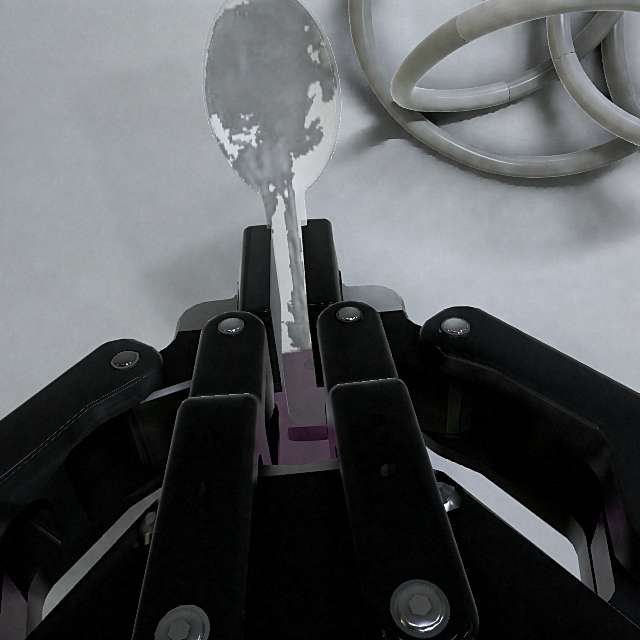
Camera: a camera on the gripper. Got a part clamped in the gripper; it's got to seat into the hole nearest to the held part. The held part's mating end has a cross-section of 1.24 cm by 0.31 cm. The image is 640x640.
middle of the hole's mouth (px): (312, 433)
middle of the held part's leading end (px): (310, 423)
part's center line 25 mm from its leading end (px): (303, 362)
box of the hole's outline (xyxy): [287, 425, 337, 441]
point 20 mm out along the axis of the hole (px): (306, 386)
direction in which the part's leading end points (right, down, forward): [0.07, 0.78, 0.62]
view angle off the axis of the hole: 43 degrees
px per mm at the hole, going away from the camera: 2.4
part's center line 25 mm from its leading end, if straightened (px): (303, 360)
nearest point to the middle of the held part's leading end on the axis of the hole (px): (310, 418)
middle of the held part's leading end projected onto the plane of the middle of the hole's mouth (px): (312, 438)
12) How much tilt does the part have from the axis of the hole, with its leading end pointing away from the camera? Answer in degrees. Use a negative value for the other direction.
1
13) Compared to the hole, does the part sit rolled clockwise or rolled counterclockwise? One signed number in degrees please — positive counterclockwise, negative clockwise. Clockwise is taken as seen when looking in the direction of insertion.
0
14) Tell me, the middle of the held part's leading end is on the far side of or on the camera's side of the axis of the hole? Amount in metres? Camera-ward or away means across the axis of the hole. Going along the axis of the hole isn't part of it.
0.002 m to the camera's side
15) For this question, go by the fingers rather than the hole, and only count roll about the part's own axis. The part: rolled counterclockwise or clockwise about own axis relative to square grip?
clockwise
